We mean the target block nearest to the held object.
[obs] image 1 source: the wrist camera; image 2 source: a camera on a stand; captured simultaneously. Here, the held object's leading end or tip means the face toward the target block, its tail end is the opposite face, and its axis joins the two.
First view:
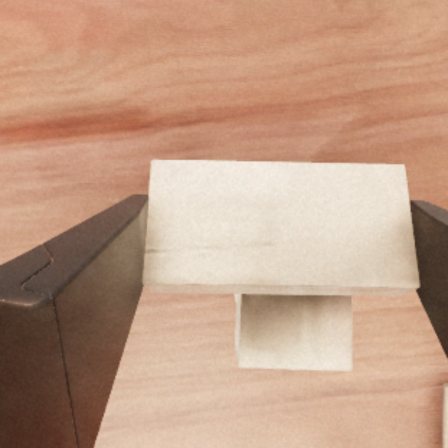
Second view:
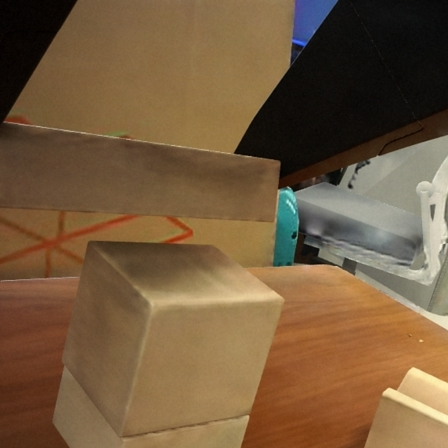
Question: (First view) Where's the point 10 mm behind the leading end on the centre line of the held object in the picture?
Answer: (278, 225)

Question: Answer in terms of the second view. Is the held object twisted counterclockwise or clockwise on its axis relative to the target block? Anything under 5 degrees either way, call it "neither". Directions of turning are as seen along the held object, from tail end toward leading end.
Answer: neither

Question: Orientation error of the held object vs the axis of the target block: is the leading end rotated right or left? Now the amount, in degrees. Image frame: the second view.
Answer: 7 degrees right

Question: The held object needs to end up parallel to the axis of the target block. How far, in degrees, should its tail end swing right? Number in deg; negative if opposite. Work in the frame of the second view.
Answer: 7

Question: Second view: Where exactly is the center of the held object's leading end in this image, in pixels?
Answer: (119, 206)

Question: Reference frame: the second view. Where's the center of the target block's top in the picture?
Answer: (187, 269)

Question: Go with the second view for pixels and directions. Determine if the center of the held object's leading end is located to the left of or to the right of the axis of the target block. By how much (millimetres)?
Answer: 15.9 mm left

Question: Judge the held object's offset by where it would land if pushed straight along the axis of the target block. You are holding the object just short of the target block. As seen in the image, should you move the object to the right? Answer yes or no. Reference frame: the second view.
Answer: Yes

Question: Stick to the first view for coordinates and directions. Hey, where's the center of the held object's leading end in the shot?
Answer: (273, 236)

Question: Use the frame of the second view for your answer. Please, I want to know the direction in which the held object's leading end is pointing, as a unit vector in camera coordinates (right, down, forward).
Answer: [-0.14, 0.98, 0.11]

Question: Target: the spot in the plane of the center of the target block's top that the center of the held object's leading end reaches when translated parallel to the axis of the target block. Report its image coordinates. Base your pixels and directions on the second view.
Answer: (113, 232)

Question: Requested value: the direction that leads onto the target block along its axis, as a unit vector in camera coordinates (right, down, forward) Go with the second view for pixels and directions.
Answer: [-0.31, 0.92, 0.24]

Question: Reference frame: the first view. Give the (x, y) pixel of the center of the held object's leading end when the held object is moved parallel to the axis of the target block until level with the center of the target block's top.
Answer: (271, 236)

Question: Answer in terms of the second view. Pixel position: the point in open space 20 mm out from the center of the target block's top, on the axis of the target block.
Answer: (211, 177)

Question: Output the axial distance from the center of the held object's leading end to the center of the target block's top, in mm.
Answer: 5.8

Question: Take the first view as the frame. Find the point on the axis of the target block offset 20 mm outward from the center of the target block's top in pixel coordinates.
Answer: (311, 325)

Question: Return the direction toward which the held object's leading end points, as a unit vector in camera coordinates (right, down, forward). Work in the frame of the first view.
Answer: [-0.02, 0.34, 0.94]

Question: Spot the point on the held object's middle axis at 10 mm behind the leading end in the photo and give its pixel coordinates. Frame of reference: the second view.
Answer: (124, 159)

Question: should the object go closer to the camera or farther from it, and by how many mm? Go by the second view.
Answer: closer to the camera, 13.2 mm

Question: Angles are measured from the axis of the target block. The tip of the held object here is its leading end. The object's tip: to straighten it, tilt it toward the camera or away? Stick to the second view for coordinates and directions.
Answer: Away, by 11°.

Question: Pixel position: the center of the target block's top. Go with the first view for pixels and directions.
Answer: (296, 312)

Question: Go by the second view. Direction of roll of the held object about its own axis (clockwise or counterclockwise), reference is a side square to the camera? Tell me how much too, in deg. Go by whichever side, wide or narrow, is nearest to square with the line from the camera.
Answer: 27 degrees counterclockwise

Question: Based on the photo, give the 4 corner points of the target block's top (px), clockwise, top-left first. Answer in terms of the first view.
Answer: (239, 254), (352, 256), (354, 372), (237, 370)
